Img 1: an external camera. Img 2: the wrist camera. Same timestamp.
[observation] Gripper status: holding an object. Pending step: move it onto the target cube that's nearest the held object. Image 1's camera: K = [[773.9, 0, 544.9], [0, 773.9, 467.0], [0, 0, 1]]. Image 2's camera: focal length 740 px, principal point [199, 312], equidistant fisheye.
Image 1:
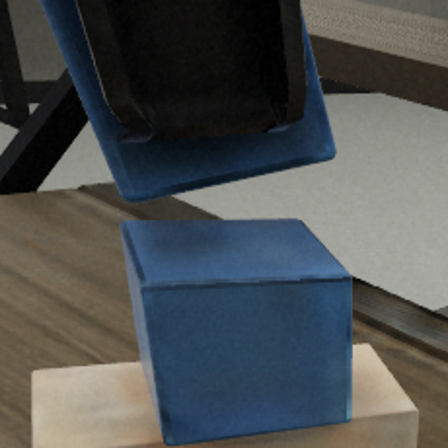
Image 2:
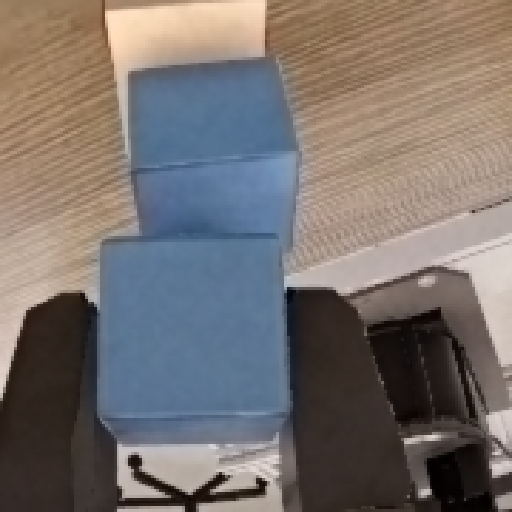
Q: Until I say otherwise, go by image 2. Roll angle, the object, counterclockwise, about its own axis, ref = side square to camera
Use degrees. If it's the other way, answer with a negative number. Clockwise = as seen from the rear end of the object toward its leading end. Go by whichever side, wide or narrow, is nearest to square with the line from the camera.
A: 1
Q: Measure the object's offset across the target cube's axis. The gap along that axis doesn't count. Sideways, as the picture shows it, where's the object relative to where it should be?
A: Too far left
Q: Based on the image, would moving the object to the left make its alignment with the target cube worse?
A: Yes
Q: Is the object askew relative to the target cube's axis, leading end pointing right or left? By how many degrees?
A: right, 4°
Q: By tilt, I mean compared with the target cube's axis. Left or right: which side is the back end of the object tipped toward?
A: Left
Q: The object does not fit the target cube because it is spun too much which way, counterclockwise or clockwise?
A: clockwise
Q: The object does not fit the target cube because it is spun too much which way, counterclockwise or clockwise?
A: clockwise
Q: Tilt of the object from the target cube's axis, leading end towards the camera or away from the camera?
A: towards
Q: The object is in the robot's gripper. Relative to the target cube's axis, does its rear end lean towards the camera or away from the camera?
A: away
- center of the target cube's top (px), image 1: [233, 246]
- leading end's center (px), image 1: [221, 163]
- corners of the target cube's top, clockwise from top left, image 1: [117, 218], [304, 216], [355, 275], [138, 285]
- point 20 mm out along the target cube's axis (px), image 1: [222, 110]
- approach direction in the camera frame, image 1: [-0.14, 0.83, 0.54]
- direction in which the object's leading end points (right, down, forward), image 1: [0.10, 0.81, 0.58]
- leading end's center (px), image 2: [191, 267]
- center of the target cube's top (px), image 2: [217, 215]
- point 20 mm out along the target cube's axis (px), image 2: [228, 308]
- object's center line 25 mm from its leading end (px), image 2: [193, 409]
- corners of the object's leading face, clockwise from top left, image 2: [96, 234], [282, 229], [267, 294], [118, 297]
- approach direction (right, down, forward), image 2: [-0.08, -0.85, 0.52]
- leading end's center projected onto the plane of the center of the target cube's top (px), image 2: [186, 217]
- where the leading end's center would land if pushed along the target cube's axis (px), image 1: [227, 234]
